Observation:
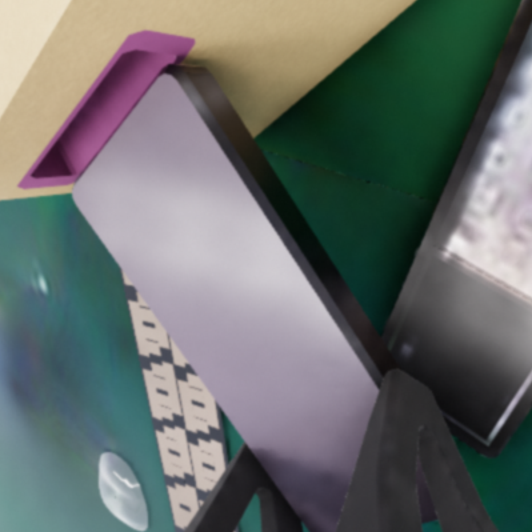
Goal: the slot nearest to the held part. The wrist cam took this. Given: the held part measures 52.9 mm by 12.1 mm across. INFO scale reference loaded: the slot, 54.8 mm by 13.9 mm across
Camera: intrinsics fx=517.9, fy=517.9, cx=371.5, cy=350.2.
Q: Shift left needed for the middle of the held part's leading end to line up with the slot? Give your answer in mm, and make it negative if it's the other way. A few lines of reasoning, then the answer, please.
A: Leading end at (127, 129), slot at (97, 122)
Gap along the axis ≈ 3.6 mm
Pushed straight in, it lands at (120, 115)
Its miss has a component of 23.3 px right
Scale that way ≈ 4.25 px/mm
Offset = 23.3 / 4.25 = 5.5 mm
So: 5.5
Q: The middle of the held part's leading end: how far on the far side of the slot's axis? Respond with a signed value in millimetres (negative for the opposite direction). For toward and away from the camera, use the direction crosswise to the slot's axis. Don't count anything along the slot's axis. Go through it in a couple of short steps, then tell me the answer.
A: Leading end at (127, 129), slot at (97, 122)
Gap along the axis ≈ 3.6 mm
Pushed straight in, it lands at (120, 115)
Its miss has a component of 0.4 px away from the camera
Scale that way ≈ 1.99 px/mm
Offset = 0.4 / 1.99 = 0.2 mm
So: 0.2
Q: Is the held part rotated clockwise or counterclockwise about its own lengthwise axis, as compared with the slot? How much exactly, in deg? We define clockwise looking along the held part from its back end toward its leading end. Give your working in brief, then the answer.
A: Across its leading end, its midline runs from (82, 185) to (182, 59)
Matched to the slot, that would run from (87, 184) to (177, 58)
So it's rolled about 4° clockwise
So: 4° clockwise
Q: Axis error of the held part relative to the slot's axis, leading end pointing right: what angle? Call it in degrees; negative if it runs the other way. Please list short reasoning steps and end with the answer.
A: Leading end at (127, 129)
50 mm back along its center line: (243, 300)
If it were straight, that would be at (221, 312)
The difference has a component of 25.4 px right
At about 3.92 px/mm, that's 25.4 / 3.92 = 6.5 mm
Its back end leans asin(6.5 / 50) = 7° that way, so its leading end points left
So: -7
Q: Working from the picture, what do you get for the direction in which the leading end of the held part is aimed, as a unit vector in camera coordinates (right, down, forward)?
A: [-0.54, -0.83, -0.15]
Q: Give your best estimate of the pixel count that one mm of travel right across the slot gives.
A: 4.3
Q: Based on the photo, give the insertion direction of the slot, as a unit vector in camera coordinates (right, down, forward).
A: [-0.43, -0.90, -0.12]
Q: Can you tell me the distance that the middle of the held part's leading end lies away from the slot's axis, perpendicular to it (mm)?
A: 5.5
